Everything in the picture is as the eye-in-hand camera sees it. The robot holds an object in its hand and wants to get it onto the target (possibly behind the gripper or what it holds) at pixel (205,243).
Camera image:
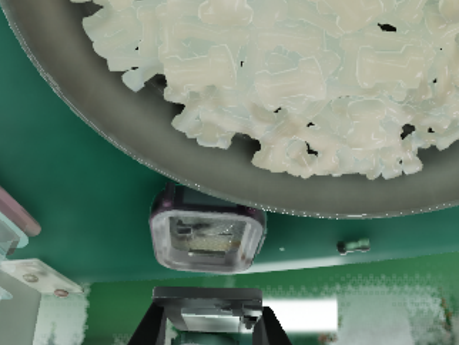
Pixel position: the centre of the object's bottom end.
[213, 307]

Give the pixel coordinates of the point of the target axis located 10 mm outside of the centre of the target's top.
[203, 271]

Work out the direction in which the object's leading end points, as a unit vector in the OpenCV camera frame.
[0.05, -0.88, 0.48]

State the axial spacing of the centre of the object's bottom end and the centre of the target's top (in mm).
22.4 mm

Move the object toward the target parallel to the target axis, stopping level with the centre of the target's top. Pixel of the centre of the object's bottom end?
[216, 241]

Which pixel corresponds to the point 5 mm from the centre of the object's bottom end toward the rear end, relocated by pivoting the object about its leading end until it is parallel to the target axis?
[212, 323]

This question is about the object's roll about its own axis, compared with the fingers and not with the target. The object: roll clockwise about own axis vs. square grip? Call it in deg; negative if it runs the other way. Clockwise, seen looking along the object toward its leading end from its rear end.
-10

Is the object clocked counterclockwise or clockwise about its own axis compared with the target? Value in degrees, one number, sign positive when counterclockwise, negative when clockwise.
+10

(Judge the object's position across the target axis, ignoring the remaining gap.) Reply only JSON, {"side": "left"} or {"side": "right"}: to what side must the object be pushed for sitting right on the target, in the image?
{"side": "left"}

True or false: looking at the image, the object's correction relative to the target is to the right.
False

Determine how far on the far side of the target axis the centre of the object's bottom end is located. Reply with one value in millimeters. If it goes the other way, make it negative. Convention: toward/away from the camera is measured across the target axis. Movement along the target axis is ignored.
-2.2

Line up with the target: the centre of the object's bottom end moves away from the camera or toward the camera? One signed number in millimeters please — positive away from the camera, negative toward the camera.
+2.2

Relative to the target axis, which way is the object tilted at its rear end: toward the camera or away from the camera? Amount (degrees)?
Away, 1°

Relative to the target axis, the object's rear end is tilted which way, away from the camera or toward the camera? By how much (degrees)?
Away, 1°

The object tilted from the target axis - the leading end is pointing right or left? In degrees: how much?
Right, 1°
